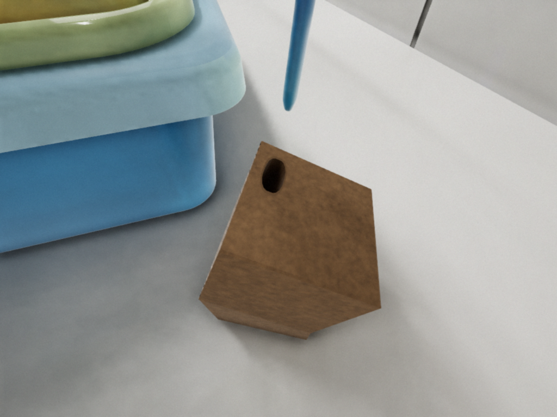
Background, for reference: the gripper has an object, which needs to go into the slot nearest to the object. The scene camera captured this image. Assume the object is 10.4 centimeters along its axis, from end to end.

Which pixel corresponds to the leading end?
x=288, y=108
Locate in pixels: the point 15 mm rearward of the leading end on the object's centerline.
x=297, y=51
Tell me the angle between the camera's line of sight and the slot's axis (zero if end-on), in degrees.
46.9
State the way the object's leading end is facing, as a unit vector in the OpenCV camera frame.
[-0.10, 0.54, 0.84]
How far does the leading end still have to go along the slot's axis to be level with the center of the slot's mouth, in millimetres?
20.6 mm
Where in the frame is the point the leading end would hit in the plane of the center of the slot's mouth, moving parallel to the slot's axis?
x=265, y=158
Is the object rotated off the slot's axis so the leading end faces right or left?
Right
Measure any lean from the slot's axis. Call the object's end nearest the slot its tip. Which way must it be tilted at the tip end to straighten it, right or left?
left
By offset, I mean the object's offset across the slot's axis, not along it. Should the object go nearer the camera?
Yes
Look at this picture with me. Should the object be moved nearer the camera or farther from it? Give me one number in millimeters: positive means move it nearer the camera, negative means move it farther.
+5.0 mm
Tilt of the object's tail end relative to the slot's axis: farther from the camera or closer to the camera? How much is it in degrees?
7.6° closer
